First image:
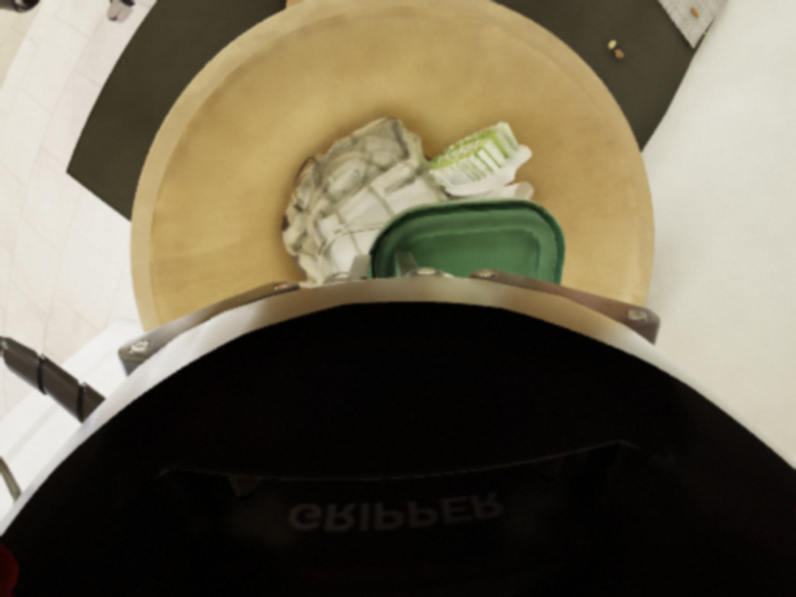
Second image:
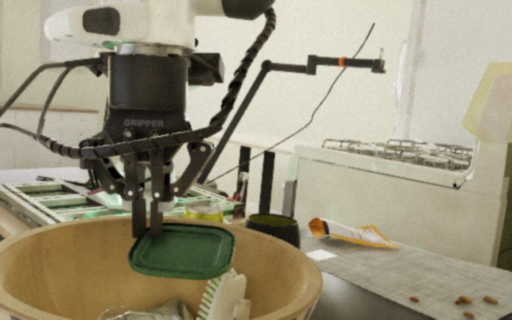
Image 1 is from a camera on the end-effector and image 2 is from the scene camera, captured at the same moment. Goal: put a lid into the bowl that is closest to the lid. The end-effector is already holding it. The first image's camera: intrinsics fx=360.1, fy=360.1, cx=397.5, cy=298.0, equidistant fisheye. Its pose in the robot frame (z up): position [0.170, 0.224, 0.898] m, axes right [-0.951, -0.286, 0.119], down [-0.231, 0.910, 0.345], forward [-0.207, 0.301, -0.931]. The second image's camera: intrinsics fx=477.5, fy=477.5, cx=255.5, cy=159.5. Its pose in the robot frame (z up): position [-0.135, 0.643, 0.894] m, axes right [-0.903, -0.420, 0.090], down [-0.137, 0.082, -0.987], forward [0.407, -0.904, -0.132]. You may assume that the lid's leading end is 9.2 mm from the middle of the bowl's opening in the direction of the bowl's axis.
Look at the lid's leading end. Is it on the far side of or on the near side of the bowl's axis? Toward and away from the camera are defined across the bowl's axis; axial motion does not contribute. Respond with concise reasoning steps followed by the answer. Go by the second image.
The second image: leading end at [184, 251], bowl at [164, 257]
The first image: leading end at [468, 294], bowl at [425, 287]
Let g be the gap along the axis, d the offset away from the second image's camera, and s the offset to the right in the second image
s ≈ 18.6 mm
In the second image it looks 6.3 mm out along the axis: 0.94 g + 0.34 d - 0.01 s = 6.3
In the first image it looks 13.3 mm out along the axis: 0.37 g - 0.9 d + 0.22 s = 13.3
Solving: g = 9.2 mm, d = -6.4 mm
Final answer: near side
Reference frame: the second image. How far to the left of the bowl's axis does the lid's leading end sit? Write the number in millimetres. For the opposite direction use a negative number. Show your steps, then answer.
Leading end at [184, 251], bowl at [164, 257]
Gap along the axis ≈ 9.2 mm
Pushed straight in, it lands at [183, 260]
Its miss has a component of 19.4 px right
Scale that way ≈ 1.05 px/mm
Offset = 19.4 / 1.05 = 18.5 mm
Final answer: -18.5
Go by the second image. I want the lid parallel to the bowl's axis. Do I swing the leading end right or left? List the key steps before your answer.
Leading end at [184, 251]
10 mm back along its center line: [184, 242]
If it were straight, that would be at [184, 241]
The difference has a component of 0.6 px left
At about 1.05 px/mm, that's 0.6 / 1.05 = 0.6 mm
Its back end leans asin(0.6 / 10) = 3° that way, so its leading end points right
Final answer: left
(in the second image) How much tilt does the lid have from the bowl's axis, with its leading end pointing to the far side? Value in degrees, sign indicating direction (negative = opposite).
10
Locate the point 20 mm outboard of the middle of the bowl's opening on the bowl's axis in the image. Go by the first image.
[433, 302]
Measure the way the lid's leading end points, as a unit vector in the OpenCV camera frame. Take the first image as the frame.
[-0.12, -0.51, 0.85]
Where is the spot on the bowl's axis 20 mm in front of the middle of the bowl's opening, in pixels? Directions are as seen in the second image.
[165, 237]
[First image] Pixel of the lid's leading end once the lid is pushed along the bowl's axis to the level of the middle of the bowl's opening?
[463, 288]
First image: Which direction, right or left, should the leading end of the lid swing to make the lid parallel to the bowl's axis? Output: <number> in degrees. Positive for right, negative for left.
0
